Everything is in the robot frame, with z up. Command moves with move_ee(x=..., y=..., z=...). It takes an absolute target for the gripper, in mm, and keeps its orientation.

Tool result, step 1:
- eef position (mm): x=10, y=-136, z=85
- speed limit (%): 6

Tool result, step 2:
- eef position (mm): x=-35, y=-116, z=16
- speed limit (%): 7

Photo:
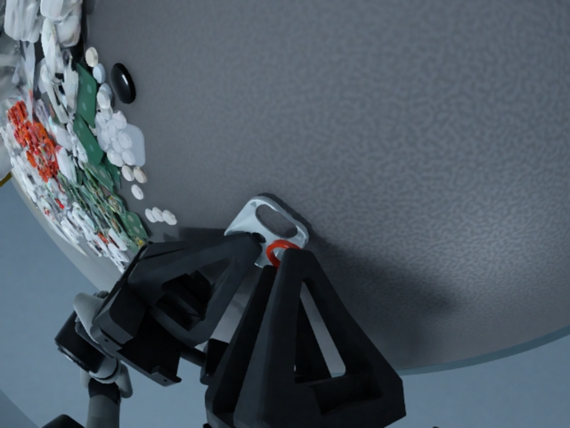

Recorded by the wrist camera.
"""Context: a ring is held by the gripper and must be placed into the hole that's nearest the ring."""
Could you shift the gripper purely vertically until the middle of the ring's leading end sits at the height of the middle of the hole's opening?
move_ee(x=-35, y=-116, z=10)
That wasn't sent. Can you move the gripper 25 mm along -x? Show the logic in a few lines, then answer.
Now at x=-35, y=-116, z=16
Move by x=-25, y=0, z=0
x: -35 - 25 = -60
y: -116 + 0 = -116
z: 16 + 0 = 16
Answer: move_ee(x=-60, y=-116, z=16)
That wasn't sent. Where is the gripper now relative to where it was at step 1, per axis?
x=-45, y=20, z=-69
